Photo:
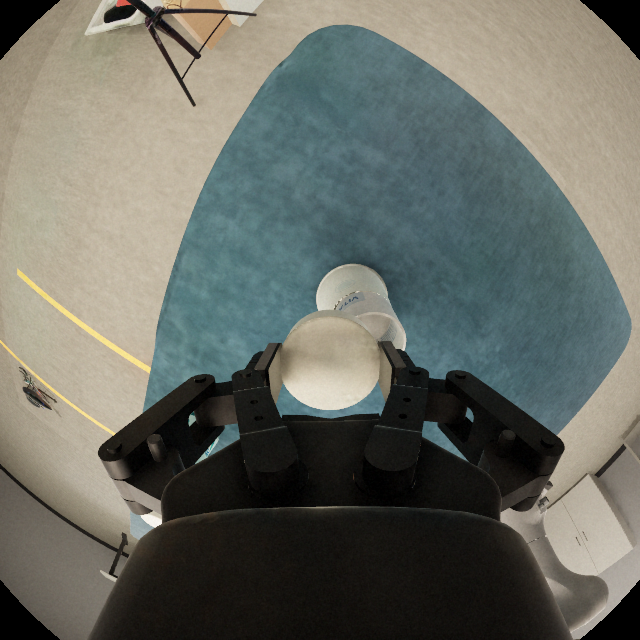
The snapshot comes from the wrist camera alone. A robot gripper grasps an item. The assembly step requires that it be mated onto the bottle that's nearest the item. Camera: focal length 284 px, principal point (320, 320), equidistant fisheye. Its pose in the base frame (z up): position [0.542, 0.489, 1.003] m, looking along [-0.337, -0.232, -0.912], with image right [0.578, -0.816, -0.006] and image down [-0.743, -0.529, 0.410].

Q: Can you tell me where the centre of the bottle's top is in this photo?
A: (371, 344)

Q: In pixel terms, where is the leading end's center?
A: (329, 353)

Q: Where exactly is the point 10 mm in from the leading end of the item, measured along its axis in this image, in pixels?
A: (330, 360)

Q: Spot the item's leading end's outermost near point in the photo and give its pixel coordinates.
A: (320, 310)

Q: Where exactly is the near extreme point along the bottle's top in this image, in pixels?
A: (366, 312)

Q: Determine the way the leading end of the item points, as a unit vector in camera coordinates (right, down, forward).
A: [0.03, -0.27, 0.96]

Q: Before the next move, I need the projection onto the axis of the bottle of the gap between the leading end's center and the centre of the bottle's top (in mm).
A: 24.6

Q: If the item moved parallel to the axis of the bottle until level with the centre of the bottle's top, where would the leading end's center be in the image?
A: (329, 334)

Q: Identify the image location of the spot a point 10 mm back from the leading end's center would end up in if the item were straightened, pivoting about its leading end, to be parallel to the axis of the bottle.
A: (330, 362)

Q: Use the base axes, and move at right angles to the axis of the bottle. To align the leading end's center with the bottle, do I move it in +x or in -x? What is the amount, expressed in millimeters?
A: 10.4 mm +x

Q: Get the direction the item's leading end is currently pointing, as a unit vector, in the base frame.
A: [-0.11, -0.11, -0.99]

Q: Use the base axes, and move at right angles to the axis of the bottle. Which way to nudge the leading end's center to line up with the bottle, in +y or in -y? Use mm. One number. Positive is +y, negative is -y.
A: -28.6

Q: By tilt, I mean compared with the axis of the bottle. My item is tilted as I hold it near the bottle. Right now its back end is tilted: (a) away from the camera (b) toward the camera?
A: b

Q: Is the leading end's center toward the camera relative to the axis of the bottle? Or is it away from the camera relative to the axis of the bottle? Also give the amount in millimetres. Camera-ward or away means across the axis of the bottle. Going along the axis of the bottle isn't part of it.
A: 14.2 mm toward

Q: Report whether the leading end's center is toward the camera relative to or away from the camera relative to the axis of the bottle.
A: toward

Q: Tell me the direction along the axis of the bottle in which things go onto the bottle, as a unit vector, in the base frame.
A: [0.00, 0.00, -1.00]

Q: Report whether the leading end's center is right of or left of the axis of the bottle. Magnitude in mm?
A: 26.9 mm left

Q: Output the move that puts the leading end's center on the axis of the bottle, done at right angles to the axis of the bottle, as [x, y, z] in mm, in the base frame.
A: [10.4, -28.6, 0.0]
